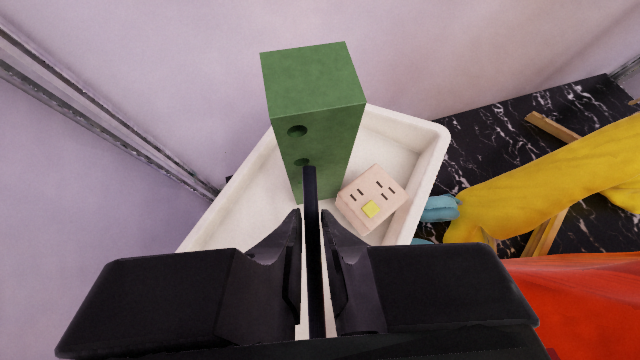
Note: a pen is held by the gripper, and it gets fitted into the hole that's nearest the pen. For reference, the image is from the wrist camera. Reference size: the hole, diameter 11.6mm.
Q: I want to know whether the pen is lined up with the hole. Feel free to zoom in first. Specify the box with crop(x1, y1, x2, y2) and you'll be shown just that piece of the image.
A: crop(260, 130, 360, 230)
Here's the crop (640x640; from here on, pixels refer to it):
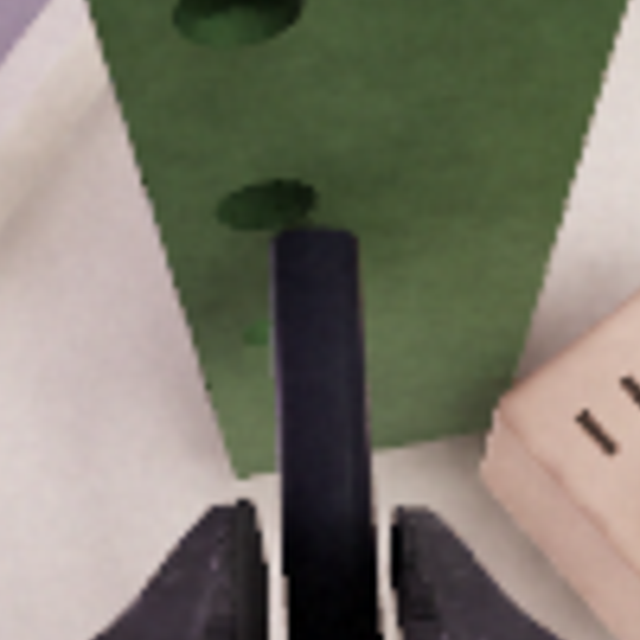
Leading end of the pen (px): (314, 242)
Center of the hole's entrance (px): (266, 205)
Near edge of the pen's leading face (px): (310, 226)
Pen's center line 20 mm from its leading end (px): (323, 419)
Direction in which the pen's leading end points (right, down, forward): [-0.06, -0.96, 0.29]
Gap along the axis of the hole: 4.3 mm
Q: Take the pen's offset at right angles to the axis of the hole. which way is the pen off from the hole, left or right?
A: right
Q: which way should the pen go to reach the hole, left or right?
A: left
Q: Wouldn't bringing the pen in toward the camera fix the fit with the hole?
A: Yes
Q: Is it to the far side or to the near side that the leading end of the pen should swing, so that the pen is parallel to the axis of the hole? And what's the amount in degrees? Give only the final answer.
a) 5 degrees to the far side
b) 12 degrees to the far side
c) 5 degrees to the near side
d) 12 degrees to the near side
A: a
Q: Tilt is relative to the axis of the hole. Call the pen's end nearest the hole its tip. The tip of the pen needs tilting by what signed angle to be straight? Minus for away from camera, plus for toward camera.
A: -5°
